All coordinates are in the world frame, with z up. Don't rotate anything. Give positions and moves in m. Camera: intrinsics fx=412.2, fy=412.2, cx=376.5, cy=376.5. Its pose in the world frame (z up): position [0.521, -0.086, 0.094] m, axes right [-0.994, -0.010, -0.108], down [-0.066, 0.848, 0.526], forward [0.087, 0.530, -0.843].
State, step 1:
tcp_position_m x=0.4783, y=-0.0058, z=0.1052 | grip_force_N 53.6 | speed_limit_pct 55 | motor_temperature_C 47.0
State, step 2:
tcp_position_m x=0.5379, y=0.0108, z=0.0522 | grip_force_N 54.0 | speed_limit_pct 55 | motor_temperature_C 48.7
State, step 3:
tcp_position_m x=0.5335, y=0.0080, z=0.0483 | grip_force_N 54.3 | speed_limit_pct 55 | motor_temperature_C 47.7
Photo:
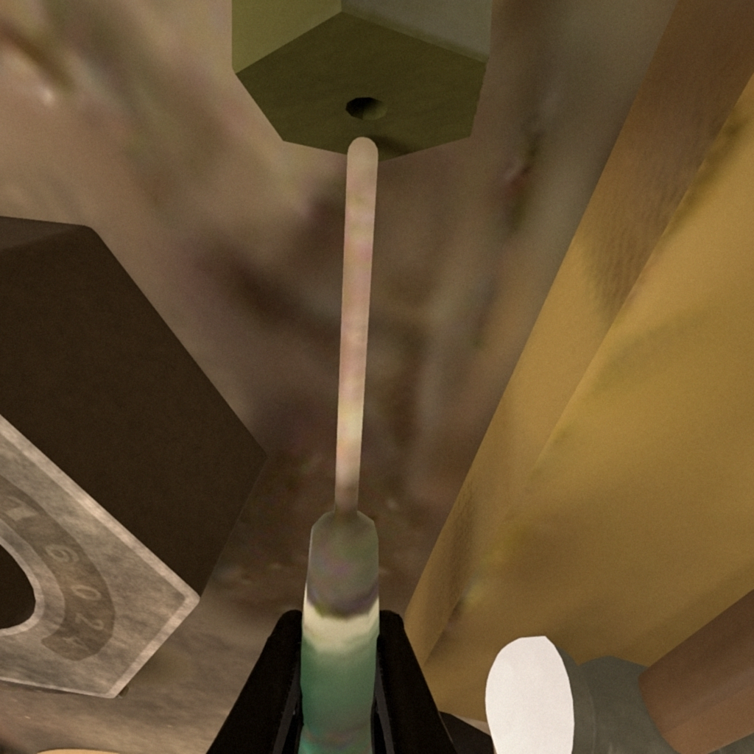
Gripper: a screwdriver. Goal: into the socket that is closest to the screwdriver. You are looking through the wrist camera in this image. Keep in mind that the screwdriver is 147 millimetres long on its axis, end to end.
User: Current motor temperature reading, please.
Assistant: 47.7 C
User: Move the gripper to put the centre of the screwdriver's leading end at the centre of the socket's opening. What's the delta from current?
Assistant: x=-0.0010, y=-0.0029, z=0.0047
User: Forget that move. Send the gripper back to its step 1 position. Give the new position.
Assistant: x=0.4783, y=-0.0058, z=0.1052
